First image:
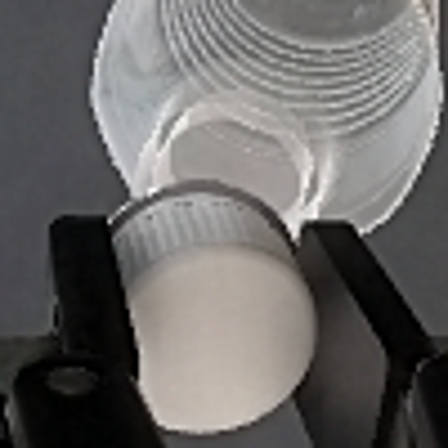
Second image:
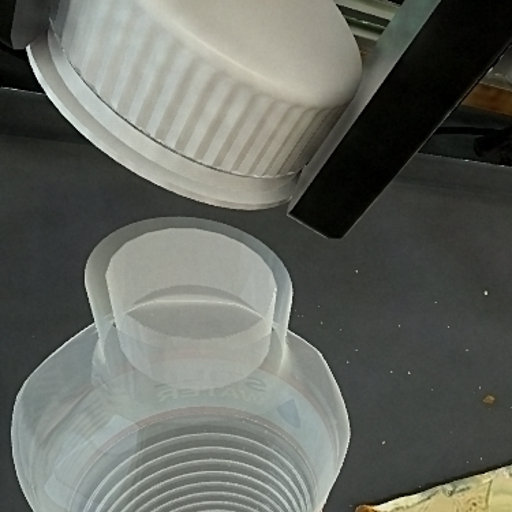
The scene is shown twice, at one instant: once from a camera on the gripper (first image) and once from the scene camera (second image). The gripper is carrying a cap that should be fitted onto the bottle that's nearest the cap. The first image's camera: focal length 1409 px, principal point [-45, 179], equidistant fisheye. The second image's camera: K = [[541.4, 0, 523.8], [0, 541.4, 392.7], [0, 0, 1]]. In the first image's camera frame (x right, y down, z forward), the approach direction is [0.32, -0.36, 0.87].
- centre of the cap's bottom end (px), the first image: [190, 279]
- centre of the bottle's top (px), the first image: [226, 192]
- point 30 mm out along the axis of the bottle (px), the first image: [190, 282]
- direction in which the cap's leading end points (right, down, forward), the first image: [0.00, -0.38, 0.92]
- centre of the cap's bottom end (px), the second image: [189, 108]
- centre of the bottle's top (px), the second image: [197, 280]
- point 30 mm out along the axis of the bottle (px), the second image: [191, 98]
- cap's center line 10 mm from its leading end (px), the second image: [222, 36]
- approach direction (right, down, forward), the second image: [-0.42, 0.52, 0.74]
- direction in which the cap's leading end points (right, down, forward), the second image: [-0.70, 0.42, 0.58]
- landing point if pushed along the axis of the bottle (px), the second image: [195, 281]
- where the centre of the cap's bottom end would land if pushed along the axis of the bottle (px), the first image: [225, 193]
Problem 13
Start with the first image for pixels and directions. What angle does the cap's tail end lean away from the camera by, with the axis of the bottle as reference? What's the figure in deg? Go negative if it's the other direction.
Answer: -5
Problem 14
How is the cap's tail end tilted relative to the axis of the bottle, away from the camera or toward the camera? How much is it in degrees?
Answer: toward, 5°
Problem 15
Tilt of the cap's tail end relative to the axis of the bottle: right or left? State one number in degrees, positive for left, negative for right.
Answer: -18
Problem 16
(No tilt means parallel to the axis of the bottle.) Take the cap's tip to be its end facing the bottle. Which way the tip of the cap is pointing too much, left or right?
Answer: It points too much to the left.
